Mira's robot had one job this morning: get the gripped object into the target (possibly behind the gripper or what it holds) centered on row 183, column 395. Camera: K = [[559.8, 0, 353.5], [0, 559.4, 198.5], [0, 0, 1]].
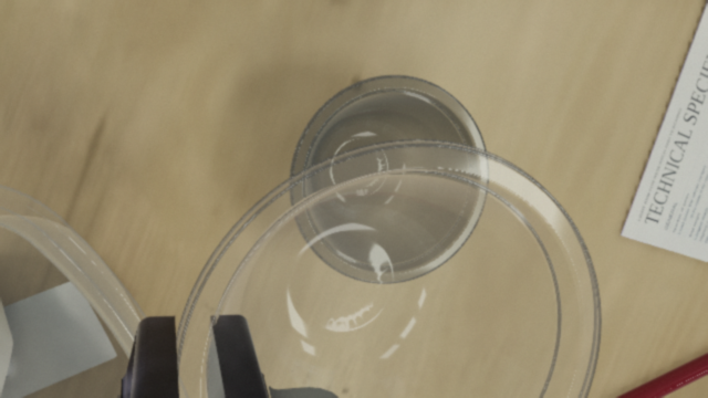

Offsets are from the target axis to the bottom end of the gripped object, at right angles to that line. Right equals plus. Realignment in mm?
46.8 mm

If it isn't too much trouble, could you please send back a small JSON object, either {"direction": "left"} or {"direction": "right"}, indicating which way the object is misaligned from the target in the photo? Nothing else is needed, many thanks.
{"direction": "left"}

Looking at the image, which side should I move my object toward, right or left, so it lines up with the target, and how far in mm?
Right, 46.8 mm

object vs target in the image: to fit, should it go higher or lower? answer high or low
high
